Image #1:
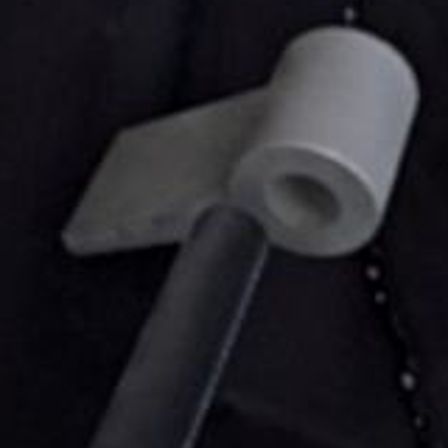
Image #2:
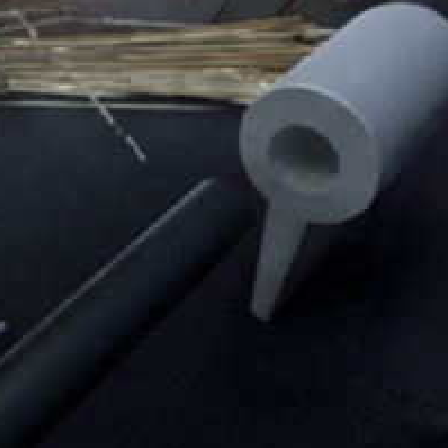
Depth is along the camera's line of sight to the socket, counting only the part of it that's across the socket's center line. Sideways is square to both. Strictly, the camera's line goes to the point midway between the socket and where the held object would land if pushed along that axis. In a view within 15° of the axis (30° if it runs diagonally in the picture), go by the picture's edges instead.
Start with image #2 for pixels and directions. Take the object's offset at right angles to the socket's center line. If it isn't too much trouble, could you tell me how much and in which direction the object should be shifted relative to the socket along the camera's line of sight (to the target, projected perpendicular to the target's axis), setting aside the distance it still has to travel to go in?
8.4 mm toward the camera
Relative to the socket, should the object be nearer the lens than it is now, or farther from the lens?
Nearer
